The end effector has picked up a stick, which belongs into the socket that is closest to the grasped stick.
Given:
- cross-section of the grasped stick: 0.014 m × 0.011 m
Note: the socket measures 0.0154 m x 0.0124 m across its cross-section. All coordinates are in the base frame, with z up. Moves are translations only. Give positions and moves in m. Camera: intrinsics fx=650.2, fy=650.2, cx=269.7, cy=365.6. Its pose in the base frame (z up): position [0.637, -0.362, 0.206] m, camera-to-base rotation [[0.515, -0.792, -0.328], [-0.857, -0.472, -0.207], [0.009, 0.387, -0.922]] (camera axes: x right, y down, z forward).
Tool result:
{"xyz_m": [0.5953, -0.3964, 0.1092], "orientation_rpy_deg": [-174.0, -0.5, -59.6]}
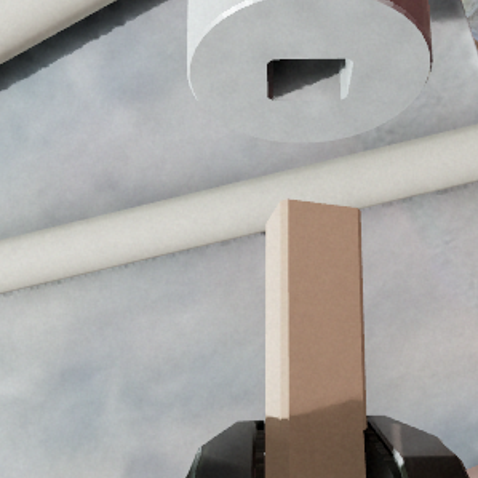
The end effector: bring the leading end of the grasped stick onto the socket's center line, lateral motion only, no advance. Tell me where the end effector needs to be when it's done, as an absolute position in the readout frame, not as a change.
[0.5935, -0.3978, 0.1058]
